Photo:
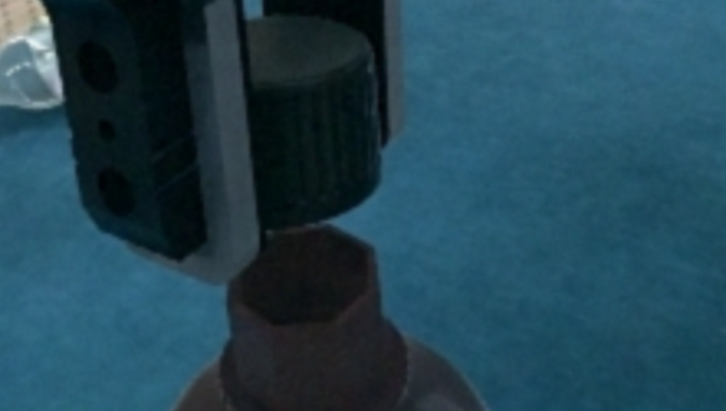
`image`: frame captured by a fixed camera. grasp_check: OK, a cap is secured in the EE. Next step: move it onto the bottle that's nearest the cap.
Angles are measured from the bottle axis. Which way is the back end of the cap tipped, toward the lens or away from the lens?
Away from the lens
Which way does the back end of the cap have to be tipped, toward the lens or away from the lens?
Toward the lens
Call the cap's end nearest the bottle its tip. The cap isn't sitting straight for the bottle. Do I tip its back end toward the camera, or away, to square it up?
Toward
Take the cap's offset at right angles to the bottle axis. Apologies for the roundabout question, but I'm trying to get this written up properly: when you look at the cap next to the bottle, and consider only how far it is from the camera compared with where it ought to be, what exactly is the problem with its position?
It's too close to the camera
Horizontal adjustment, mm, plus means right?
1.8 mm
